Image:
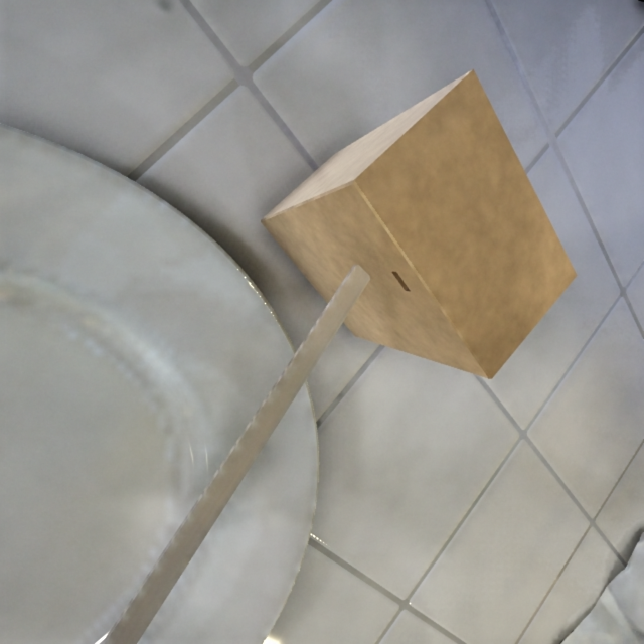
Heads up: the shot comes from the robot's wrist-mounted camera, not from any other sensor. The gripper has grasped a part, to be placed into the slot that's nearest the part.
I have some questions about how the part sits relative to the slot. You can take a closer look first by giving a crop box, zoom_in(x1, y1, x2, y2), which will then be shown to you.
zoom_in(250, 190, 430, 370)
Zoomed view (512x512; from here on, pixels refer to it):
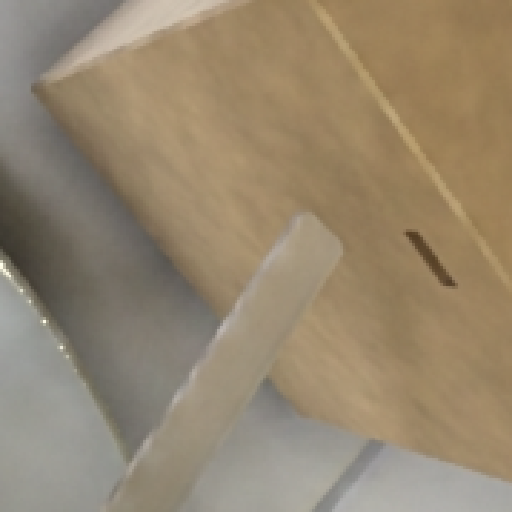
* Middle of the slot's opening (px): (430, 259)
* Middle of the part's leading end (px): (322, 229)
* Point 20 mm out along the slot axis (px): (272, 424)
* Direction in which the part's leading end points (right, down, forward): [0.53, -0.79, 0.31]
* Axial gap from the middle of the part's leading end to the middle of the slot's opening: 5.9 mm
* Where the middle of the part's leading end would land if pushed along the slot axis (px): (369, 181)

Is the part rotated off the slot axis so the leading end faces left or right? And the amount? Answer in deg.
10 degrees left

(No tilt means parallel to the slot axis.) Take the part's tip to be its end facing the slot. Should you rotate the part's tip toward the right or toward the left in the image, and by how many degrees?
Toward the right, 10°

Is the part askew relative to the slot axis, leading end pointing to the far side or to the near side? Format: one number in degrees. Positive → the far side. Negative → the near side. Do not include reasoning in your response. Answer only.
6

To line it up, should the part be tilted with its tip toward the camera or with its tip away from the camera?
Tilt it 6° with its tip toward the camera.

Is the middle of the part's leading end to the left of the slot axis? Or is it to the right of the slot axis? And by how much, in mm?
8.2 mm left

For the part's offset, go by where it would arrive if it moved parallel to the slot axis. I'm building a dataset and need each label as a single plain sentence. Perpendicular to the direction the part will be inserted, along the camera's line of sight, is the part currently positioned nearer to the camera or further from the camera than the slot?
It is positioned nearer to the camera.

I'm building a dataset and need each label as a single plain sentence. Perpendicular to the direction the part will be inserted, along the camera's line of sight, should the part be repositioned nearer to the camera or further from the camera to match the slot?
It should be repositioned further from the camera.
